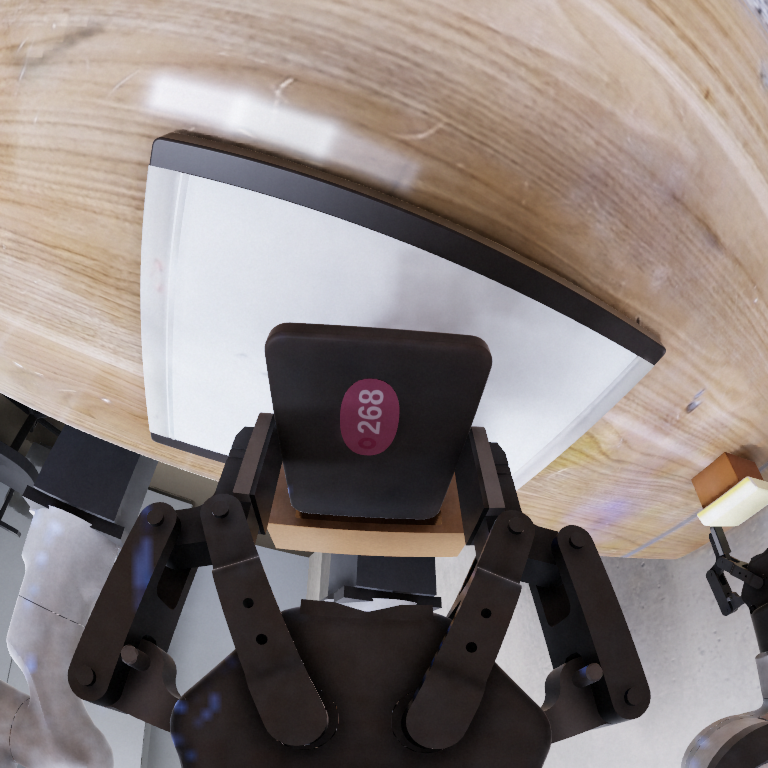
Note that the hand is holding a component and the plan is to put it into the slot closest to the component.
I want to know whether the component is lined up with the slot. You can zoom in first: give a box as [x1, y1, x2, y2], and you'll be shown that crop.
[240, 290, 510, 560]
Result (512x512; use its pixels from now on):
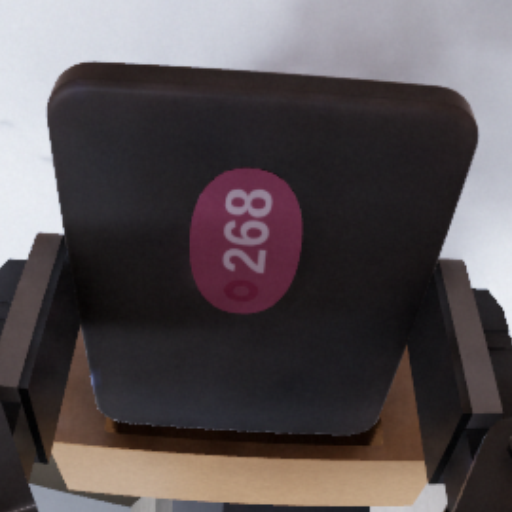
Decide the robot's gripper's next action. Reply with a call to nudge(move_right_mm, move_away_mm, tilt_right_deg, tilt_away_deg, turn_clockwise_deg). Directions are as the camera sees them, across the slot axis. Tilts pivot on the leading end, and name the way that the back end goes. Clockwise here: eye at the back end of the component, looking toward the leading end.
nudge(1.9, -0.5, 0, -3, 0)
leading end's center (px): (237, 420)
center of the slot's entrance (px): (244, 426)
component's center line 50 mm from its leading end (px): (248, 291)
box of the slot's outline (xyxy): [104, 402, 383, 446]
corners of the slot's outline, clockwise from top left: (108, 402), (381, 416), (383, 446), (104, 432)
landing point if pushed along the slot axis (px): (236, 424)
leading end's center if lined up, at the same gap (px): (245, 423)
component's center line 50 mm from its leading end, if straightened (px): (245, 301)
